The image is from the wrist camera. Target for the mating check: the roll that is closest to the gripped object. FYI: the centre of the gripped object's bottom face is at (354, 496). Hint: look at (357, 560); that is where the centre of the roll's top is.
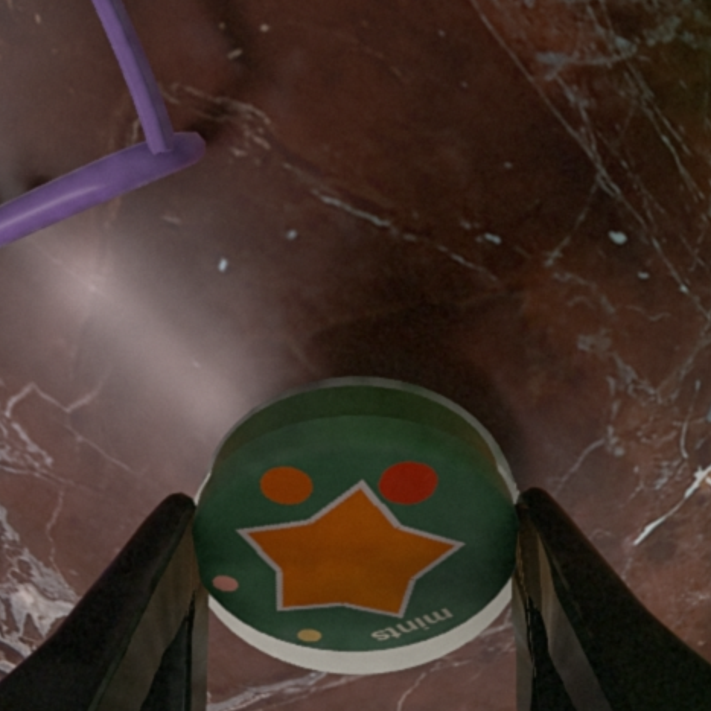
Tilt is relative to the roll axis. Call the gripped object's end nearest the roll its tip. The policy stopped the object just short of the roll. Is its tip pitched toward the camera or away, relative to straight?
Its tip is pitched toward the camera.
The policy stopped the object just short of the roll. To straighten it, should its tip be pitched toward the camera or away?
Its tip should be pitched away from the camera.
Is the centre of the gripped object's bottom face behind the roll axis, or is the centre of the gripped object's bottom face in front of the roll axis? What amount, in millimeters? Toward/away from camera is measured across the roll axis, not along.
In front, 30.9 mm
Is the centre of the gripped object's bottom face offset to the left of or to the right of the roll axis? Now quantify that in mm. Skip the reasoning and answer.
Left, 0.5 mm
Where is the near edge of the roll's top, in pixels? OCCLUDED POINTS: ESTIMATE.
(358, 406)
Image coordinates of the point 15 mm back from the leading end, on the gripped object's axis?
(355, 569)
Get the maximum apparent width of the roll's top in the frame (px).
342 px
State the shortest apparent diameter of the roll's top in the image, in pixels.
265 px
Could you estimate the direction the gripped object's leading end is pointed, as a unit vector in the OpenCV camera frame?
[0.00, -0.42, 0.91]
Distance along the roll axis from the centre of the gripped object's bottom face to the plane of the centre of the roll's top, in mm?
22.8 mm
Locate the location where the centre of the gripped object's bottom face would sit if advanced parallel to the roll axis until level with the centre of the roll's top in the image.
(355, 431)
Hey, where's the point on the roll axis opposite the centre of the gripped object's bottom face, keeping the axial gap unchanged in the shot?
(357, 634)
